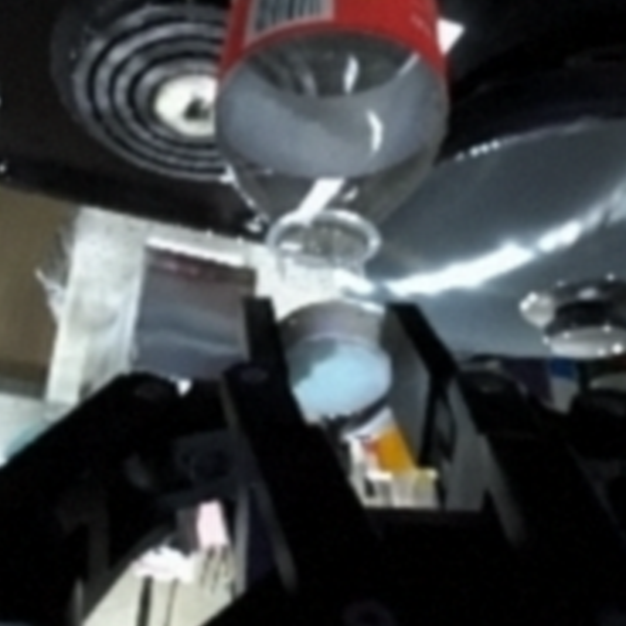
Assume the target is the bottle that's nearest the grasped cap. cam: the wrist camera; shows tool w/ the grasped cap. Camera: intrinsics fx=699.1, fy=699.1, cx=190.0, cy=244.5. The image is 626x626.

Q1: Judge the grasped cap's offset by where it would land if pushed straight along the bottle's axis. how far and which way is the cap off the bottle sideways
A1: 1.7 mm right

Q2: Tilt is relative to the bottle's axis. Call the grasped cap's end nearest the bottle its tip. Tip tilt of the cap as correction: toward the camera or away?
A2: As correction, the tip should be tilted 21° toward the camera.

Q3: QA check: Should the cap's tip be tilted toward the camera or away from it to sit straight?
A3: The tip should be tilted 21° toward the camera.

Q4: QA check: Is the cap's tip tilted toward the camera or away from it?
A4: The tip is tilted 21° away from the camera.

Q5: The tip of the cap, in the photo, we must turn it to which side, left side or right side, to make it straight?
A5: right
